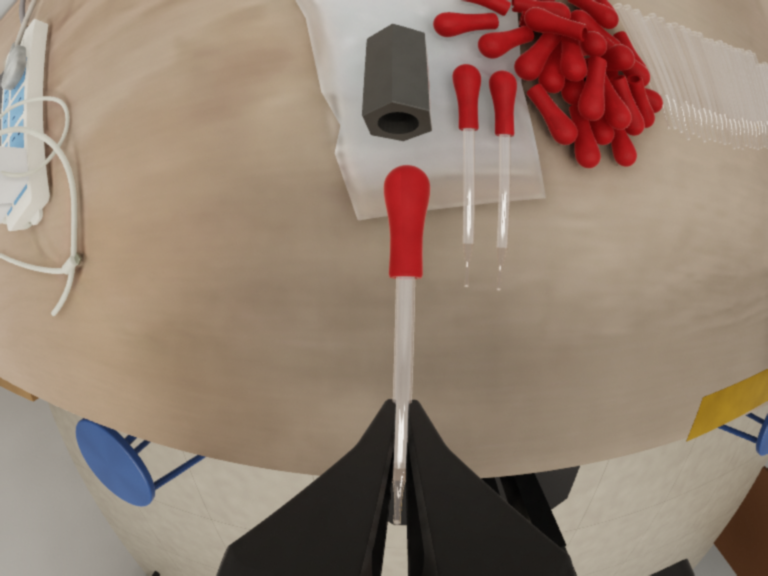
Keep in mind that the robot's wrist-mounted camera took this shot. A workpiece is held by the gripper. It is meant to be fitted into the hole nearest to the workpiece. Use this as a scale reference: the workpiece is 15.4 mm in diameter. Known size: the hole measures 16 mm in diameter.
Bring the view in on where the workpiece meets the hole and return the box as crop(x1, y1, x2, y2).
crop(230, 10, 580, 360)
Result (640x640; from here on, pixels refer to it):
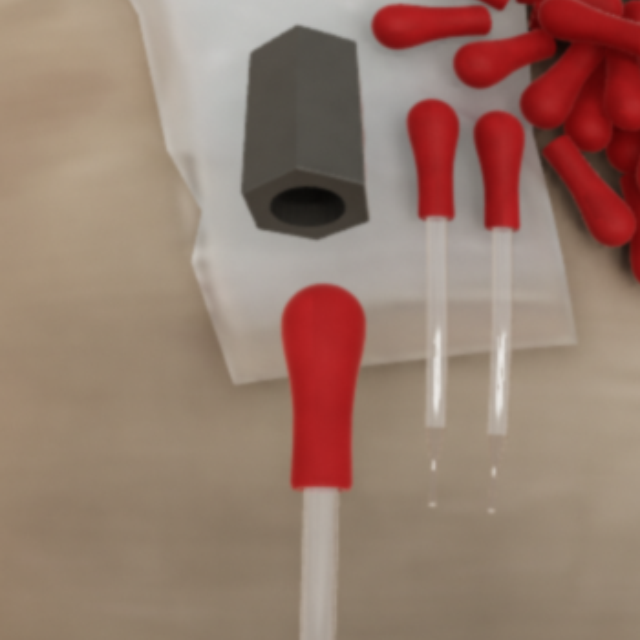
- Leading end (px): [323, 287]
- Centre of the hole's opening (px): [307, 207]
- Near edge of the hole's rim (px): [307, 186]
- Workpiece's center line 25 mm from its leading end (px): [322, 417]
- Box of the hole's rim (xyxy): [269, 186, 345, 226]
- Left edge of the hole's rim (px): [269, 208]
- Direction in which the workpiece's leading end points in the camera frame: [0.03, -1.00, 0.09]

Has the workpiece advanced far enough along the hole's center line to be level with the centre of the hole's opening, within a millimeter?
No
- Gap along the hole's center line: 24.1 mm
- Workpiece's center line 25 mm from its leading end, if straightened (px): [324, 417]
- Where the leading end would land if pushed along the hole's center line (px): [322, 182]

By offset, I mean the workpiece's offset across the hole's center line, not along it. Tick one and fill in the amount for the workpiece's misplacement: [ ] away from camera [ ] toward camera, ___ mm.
Toward camera, 9.5 mm

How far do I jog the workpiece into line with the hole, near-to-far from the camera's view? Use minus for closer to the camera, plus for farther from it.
+9.5 mm

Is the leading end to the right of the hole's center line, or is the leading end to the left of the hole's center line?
Right

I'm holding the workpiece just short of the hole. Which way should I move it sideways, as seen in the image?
Left.
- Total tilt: 0.7°
